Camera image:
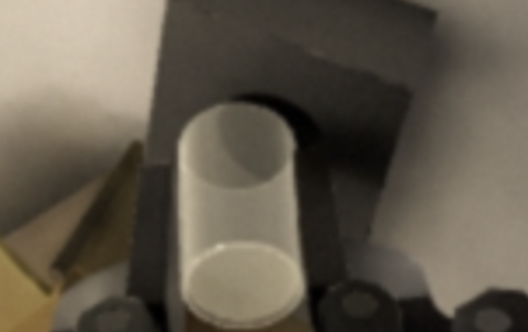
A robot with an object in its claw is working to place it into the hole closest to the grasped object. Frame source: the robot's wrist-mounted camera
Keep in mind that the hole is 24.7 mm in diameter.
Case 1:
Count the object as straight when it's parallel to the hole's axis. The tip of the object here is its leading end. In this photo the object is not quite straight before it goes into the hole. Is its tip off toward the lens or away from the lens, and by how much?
Away from the lens, 9°

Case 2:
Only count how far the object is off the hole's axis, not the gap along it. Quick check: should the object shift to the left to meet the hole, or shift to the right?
It should shift to the right.

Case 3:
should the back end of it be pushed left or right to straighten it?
left

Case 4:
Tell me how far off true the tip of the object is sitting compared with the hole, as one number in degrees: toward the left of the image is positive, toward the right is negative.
21°
